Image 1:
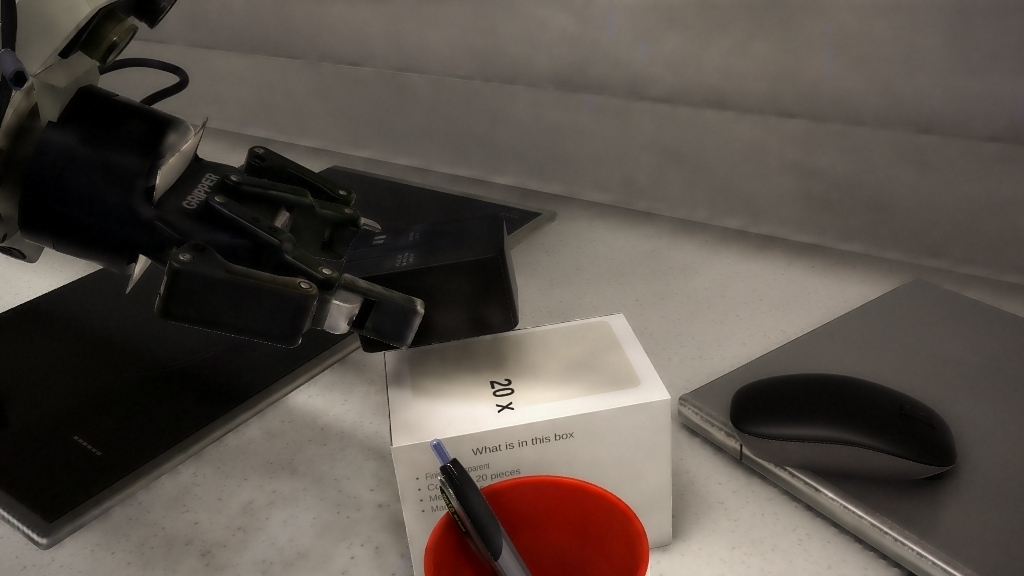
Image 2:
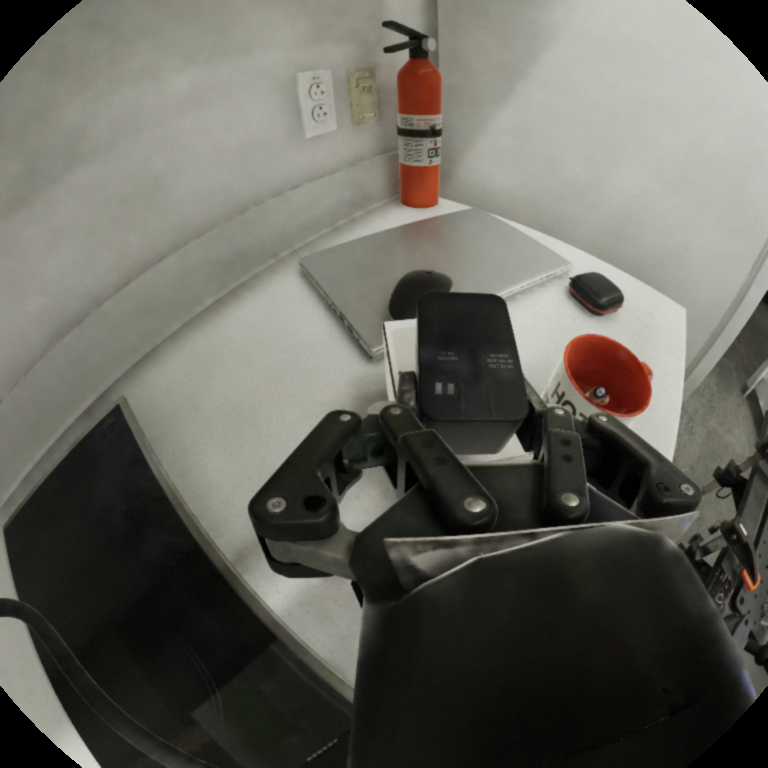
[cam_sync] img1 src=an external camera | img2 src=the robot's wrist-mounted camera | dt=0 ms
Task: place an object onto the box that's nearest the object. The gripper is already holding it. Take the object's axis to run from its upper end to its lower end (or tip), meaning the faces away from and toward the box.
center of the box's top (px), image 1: (517, 372)
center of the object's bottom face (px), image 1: (442, 318)
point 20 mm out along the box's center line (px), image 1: (514, 337)
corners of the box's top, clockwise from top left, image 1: (381, 350), (622, 310), (674, 397), (390, 447)
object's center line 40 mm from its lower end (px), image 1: (423, 244)
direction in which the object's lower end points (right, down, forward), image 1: [0.18, 0.87, 0.46]
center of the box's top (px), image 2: (452, 378)
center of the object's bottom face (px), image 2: (457, 391)
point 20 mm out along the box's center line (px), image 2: (456, 359)
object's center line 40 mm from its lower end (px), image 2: (469, 347)
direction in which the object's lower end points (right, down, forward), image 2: [0.05, 0.53, 0.85]
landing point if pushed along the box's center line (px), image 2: (451, 421)
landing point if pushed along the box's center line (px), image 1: (449, 373)

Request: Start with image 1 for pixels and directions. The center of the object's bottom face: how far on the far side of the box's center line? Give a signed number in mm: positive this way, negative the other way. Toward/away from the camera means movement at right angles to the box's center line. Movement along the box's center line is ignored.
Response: +6

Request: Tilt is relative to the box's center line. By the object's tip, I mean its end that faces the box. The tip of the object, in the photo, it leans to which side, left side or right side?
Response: right

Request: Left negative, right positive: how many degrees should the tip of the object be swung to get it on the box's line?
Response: -5.3°

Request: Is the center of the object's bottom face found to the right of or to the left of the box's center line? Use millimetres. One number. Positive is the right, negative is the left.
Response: -34

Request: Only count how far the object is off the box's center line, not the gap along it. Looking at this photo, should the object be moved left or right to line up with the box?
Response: It should be moved right.

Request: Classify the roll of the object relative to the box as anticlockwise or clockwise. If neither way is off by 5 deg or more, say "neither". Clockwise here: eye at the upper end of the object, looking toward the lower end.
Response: clockwise

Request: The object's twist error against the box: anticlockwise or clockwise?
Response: The twist error is clockwise.
